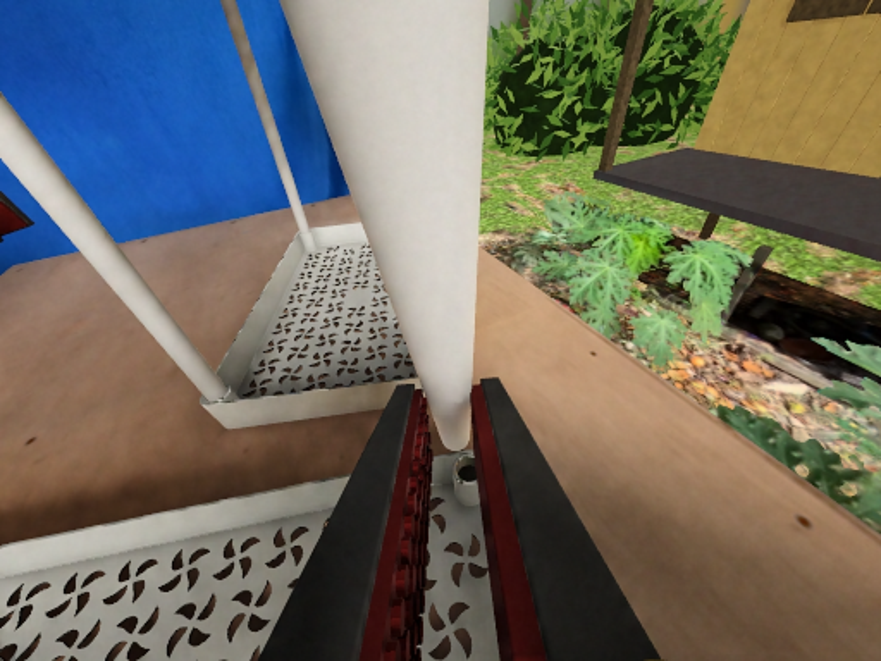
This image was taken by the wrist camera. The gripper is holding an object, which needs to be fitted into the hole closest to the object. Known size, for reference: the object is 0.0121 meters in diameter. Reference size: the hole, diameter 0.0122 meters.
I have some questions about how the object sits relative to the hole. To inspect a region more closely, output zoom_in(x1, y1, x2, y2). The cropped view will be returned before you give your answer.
zoom_in(370, 350, 550, 530)
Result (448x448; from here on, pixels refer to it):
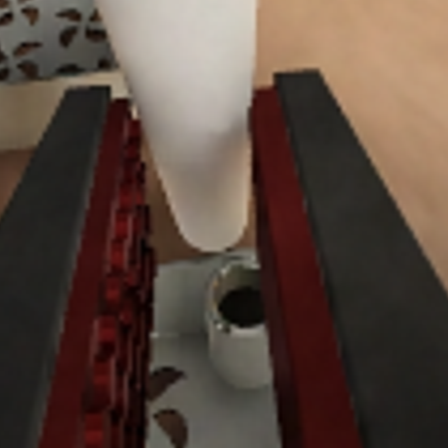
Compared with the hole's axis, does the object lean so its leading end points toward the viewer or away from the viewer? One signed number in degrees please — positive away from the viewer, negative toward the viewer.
21
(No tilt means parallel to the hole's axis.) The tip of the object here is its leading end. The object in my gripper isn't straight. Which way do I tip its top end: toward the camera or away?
Away from the camera.
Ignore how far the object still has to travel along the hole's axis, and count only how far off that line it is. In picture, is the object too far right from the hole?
No
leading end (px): [211, 215]
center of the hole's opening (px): [245, 295]
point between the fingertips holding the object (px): [200, 194]
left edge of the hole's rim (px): [213, 296]
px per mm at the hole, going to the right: 5.1
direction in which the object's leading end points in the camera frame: [0.07, 0.48, 0.87]
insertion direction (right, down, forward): [0.07, 0.76, 0.64]
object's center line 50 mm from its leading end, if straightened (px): [194, 7]
